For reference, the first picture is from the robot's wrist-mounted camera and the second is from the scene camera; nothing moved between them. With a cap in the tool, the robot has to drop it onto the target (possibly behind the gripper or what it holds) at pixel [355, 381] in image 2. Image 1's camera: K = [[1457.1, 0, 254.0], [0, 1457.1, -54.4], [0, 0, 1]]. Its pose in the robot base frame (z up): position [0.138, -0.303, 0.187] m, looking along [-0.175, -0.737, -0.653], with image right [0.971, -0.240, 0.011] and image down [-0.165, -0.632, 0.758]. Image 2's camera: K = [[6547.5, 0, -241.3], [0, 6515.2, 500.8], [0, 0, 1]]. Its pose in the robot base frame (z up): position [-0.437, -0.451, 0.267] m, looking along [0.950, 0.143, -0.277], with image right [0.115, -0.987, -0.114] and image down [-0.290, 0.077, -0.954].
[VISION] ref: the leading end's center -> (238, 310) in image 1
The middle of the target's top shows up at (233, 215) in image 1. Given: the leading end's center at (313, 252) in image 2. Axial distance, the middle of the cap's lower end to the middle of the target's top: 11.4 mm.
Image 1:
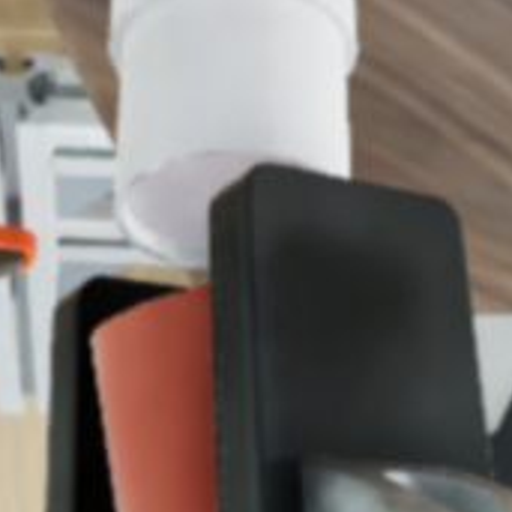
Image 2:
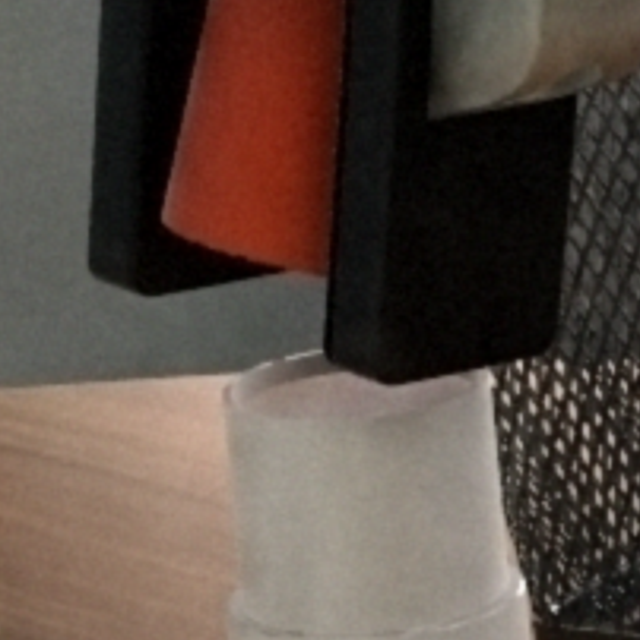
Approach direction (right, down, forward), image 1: [-0.01, -0.76, 0.65]
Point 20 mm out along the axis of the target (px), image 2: (335, 157)
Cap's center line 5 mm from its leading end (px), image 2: (325, 196)
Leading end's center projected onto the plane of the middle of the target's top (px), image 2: (325, 380)
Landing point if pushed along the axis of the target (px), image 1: (238, 199)
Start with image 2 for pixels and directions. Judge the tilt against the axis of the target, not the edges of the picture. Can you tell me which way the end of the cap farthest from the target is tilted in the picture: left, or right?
Right
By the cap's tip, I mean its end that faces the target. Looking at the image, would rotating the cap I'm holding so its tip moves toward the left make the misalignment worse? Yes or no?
Yes
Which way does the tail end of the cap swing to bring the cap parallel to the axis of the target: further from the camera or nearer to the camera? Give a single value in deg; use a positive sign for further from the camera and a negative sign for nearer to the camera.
-5.8
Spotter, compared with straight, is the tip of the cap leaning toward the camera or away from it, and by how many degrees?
Toward the camera, 5.8°
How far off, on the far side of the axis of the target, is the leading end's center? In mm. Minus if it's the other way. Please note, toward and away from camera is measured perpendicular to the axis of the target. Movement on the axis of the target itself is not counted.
1.4
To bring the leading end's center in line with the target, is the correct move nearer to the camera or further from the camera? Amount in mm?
Nearer, 1.4 mm
